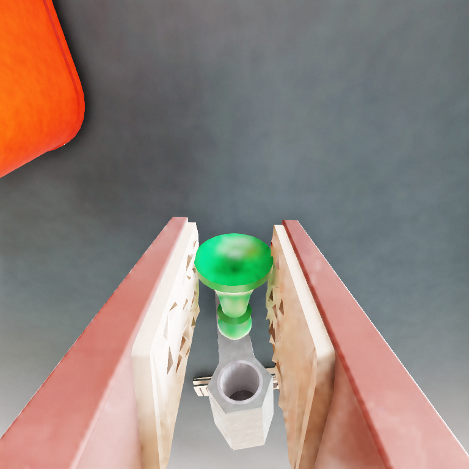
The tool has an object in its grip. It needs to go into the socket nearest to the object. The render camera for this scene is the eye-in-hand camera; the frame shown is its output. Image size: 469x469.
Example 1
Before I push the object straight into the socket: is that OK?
No. Tilt the object's rear end 3.6 degrees left and 4.1 degrees to the far side, pivoting on its leading end. Then guide it straight in.
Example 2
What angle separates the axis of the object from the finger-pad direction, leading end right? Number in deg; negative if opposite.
2.0
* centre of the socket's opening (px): (239, 380)
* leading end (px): (234, 331)
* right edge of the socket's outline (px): (259, 378)
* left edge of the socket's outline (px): (220, 383)
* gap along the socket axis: 22.8 mm
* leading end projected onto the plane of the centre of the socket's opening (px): (240, 380)
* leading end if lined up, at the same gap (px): (234, 331)
